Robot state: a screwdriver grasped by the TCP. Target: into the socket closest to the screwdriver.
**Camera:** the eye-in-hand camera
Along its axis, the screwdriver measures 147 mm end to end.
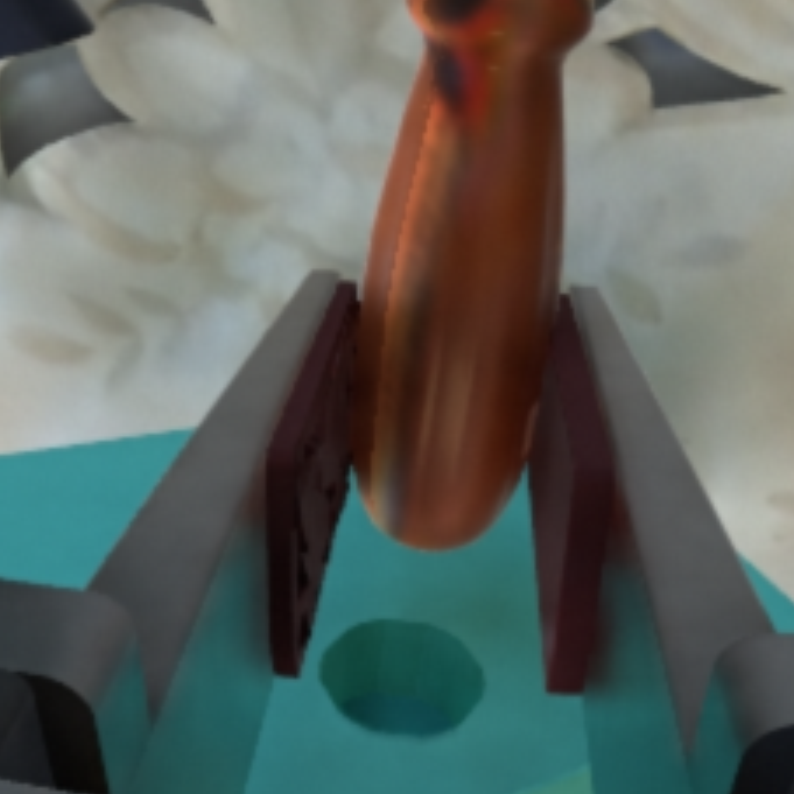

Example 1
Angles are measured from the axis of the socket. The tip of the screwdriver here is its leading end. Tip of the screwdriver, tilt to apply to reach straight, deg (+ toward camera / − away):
4°
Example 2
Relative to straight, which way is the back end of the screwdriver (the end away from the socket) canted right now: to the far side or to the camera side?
Camera side
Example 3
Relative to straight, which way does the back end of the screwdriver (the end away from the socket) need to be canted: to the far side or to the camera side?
Far side
